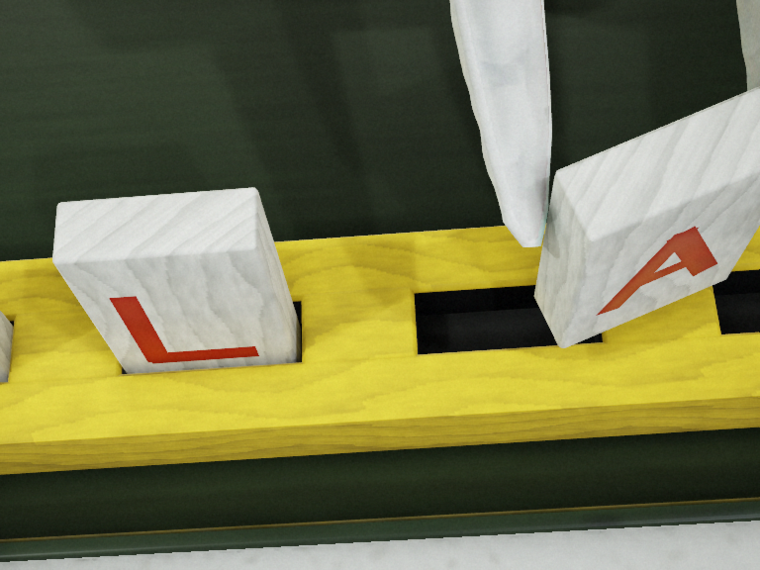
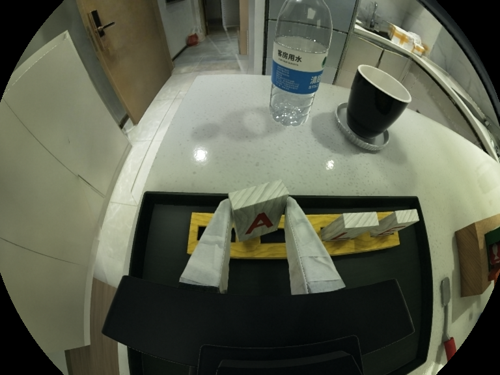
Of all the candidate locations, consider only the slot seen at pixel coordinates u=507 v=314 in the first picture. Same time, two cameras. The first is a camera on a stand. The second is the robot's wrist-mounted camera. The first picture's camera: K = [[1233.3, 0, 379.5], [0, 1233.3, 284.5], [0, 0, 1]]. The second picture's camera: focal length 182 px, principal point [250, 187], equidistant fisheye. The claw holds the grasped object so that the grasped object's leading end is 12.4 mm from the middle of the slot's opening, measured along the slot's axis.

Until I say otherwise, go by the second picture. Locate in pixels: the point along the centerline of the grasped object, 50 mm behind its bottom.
[258, 198]

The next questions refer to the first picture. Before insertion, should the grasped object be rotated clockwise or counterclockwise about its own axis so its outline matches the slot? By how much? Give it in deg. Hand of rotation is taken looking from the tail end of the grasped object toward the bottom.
Clockwise, 20°

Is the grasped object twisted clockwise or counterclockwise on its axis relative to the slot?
Counterclockwise

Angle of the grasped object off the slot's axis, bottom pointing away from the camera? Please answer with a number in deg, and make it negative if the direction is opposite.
8

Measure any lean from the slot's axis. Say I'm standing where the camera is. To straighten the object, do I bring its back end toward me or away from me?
Away

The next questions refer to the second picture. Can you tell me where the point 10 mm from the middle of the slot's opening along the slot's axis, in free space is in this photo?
[281, 233]

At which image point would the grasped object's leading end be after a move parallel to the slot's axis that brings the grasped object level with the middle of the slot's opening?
[255, 233]

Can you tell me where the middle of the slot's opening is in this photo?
[280, 235]

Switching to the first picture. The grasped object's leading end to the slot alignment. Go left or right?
Left

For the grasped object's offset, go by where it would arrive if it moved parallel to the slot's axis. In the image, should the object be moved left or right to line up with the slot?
Left

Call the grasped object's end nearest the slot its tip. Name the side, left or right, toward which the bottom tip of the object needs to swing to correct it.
right

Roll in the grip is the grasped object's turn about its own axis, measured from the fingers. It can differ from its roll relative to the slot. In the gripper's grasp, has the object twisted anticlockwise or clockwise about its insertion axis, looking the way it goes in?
Anticlockwise

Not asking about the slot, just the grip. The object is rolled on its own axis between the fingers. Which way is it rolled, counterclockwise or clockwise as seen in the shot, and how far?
Counterclockwise, 20°

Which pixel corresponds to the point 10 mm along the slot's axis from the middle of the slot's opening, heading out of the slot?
[508, 292]

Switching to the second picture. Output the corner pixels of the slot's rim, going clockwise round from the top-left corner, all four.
[260, 227], [298, 227], [299, 242], [260, 243]

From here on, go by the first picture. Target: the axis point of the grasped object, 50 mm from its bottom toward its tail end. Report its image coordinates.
[673, 177]

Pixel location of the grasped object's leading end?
[630, 286]

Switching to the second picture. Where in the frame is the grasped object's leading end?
[256, 230]

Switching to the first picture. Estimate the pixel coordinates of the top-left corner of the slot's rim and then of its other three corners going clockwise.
[411, 288], [596, 275], [605, 342], [415, 354]

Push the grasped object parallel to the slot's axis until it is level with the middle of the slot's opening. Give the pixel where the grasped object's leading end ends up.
[623, 315]

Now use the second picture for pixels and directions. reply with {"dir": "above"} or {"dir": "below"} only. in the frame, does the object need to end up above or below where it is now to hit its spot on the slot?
{"dir": "below"}

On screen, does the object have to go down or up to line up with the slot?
Down
